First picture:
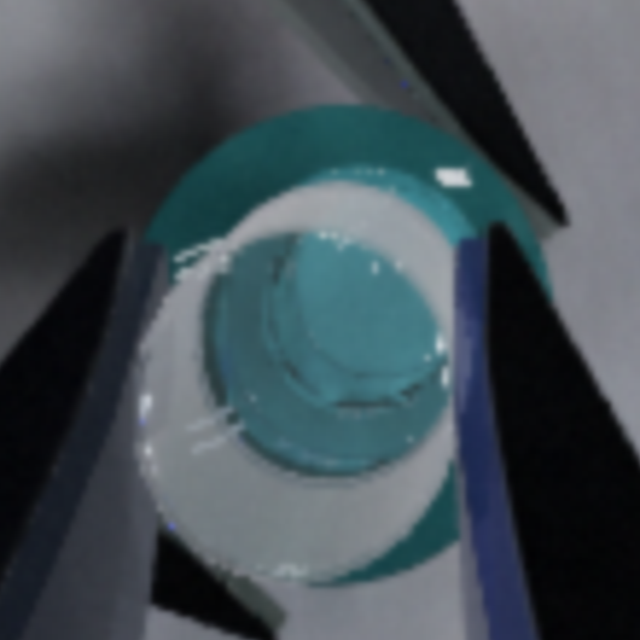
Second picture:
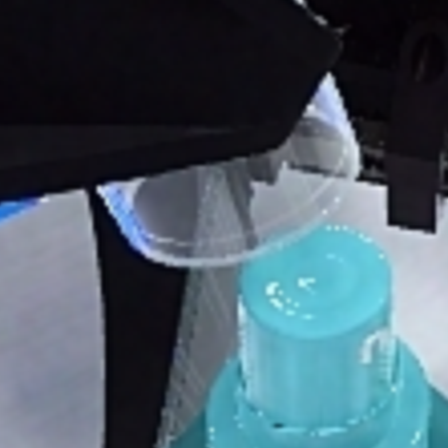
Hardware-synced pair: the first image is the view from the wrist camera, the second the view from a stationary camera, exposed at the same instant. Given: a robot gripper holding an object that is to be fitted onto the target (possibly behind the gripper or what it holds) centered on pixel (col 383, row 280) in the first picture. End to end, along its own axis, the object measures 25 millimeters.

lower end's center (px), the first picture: (334,331)
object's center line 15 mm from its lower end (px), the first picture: (313,369)
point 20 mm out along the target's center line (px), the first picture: (408,251)
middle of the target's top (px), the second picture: (317,274)
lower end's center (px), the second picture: (244,180)
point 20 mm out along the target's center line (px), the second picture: (308,113)
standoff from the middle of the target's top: 10 mm
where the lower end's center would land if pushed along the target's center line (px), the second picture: (255,258)
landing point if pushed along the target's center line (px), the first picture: (326,341)

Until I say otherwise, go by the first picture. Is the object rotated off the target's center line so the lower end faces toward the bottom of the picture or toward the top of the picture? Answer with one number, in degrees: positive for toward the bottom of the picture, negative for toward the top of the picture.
-12.3

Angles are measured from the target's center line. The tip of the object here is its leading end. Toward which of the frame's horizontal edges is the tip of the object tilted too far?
Toward the top edge

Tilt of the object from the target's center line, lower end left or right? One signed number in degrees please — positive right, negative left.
7.9

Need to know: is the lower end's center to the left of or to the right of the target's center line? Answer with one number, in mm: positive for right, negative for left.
-4

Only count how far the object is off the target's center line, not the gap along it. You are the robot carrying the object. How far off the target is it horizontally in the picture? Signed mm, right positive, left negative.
-4 mm

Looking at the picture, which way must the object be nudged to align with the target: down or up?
Up

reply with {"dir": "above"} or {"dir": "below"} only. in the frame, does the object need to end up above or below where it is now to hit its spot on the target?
{"dir": "above"}
